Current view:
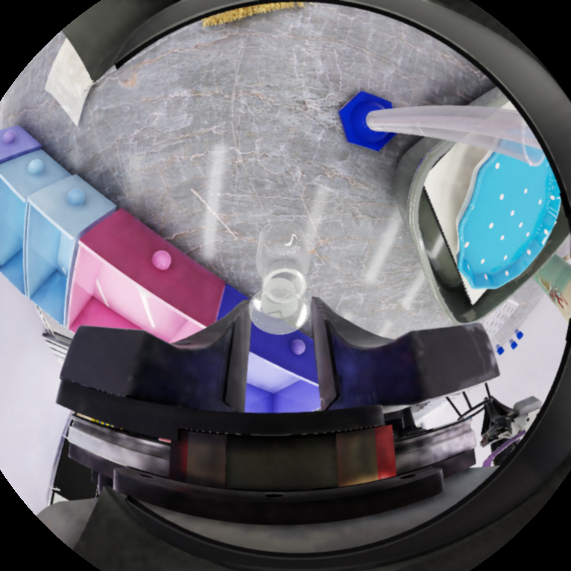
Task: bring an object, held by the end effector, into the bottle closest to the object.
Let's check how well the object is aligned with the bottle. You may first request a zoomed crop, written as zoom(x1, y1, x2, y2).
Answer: zoom(240, 230, 340, 330)
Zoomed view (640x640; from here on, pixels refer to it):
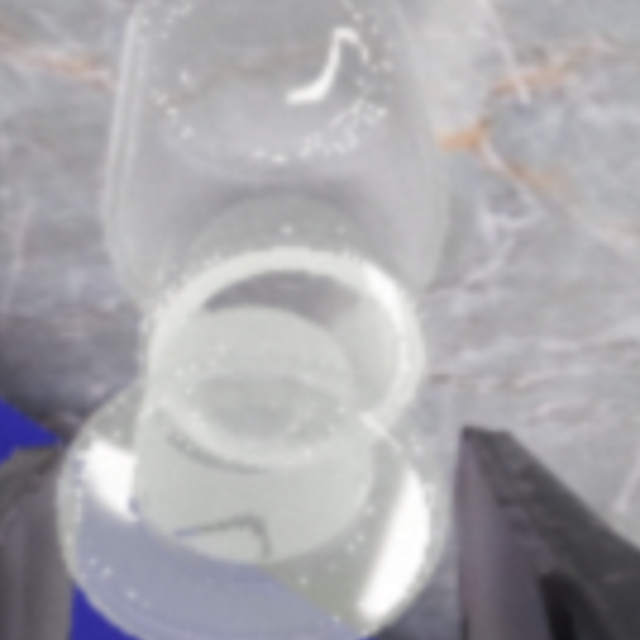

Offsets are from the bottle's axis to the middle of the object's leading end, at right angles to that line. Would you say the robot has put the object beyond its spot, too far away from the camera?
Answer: No

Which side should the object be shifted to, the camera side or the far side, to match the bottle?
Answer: The far side, 3 mm.
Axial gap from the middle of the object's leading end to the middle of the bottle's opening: 9 mm
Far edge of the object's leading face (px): (255, 475)
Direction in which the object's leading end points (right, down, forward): [-0.03, -0.54, 0.84]
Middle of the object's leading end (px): (250, 393)
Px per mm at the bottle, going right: 8.8

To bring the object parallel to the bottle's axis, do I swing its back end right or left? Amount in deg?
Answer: 0.7° right
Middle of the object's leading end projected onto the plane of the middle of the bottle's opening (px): (249, 344)
